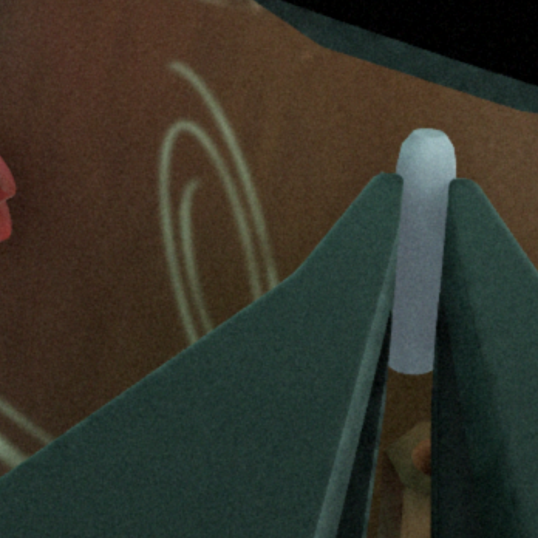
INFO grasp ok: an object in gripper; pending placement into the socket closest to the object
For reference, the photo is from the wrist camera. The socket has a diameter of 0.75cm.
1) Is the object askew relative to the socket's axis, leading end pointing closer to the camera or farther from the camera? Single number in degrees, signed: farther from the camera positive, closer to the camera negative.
-7

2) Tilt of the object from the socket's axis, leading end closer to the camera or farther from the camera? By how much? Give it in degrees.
7 degrees closer

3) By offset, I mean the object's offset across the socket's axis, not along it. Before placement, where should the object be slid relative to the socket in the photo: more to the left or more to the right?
It should be slid more to the right.

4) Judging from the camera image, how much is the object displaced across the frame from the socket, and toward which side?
4.7 mm toward the left

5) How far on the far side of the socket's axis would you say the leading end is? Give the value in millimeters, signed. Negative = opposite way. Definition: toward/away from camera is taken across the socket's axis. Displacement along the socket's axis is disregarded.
6.0

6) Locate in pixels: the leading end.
(411, 363)

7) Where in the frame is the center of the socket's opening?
(444, 457)

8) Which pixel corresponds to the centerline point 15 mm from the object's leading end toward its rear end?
(420, 242)

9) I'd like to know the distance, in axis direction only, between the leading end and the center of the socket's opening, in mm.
8.3

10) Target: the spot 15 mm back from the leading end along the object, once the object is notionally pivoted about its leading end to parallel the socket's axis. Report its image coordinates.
(420, 249)

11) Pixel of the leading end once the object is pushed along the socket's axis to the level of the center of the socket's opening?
(407, 422)
